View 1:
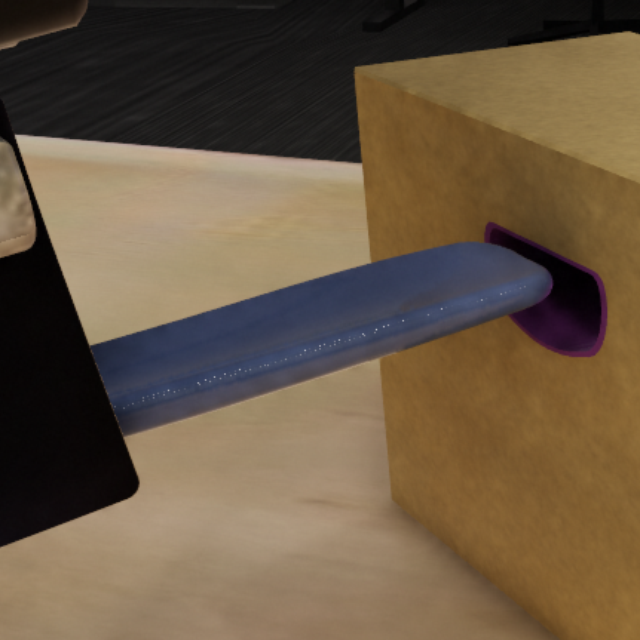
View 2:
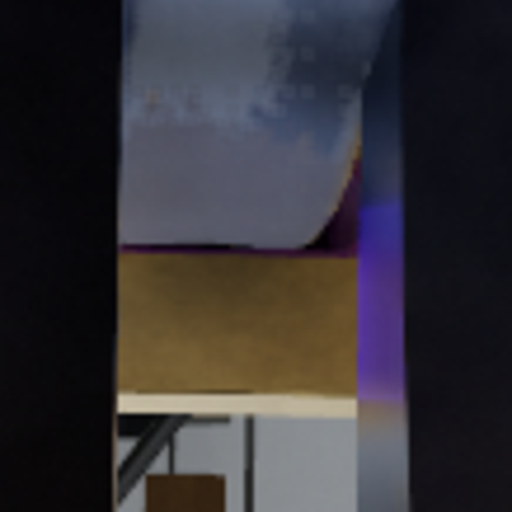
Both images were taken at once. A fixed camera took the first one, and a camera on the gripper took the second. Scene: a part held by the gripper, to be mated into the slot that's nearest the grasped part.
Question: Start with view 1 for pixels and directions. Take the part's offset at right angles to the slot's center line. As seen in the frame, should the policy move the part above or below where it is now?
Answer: Below
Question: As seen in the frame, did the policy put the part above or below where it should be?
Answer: Above
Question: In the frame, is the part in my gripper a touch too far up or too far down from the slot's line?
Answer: up
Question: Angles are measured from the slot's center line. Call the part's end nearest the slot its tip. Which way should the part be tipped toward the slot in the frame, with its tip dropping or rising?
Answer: dropping
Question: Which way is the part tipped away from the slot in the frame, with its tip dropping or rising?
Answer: rising
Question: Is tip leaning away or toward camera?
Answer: toward
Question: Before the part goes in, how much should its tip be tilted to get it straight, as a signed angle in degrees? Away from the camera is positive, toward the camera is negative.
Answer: +3°
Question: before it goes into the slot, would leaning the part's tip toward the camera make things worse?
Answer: yes
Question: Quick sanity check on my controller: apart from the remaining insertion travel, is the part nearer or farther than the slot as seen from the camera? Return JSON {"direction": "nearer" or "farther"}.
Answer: {"direction": "nearer"}
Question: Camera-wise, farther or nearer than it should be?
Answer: Nearer
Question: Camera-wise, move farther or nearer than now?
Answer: Farther
